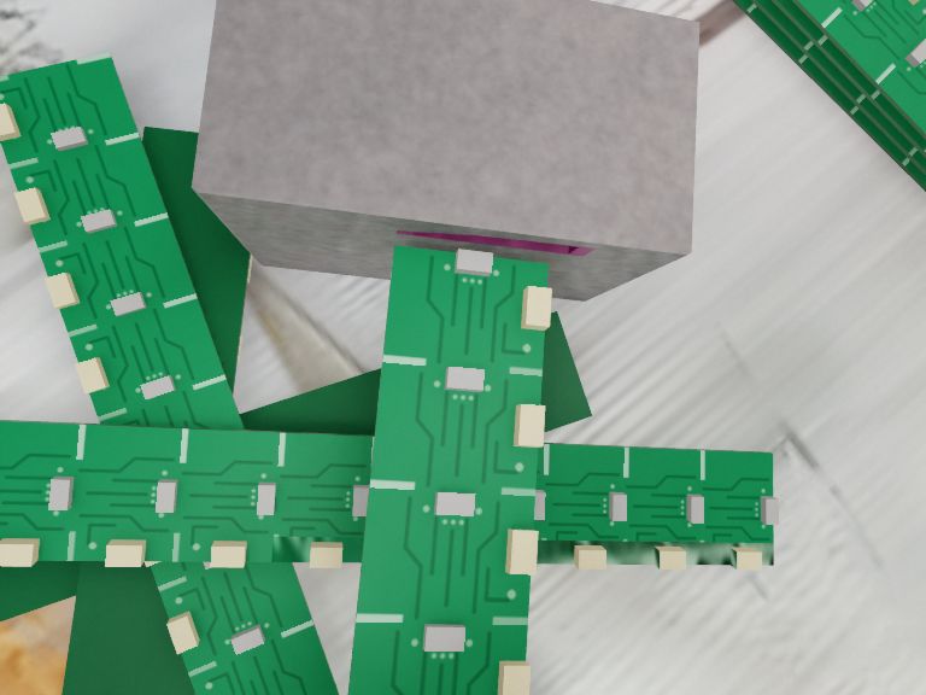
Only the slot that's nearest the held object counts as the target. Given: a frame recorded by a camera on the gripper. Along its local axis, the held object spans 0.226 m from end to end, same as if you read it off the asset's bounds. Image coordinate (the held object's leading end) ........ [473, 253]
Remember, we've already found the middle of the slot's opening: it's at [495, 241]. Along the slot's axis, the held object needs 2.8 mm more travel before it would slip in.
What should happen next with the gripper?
Tilt the held object's tail end 3° away from the camera, pivoting on its leading end. Move the held object 4.1 mm right. Then push it straight in.

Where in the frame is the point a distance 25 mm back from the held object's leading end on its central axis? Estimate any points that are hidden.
[463, 381]

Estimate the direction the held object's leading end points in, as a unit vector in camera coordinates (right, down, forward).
[0.08, -0.99, 0.15]

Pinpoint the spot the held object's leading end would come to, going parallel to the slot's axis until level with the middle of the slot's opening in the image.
[474, 239]

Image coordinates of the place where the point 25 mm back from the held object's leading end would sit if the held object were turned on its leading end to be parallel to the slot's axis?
[463, 381]
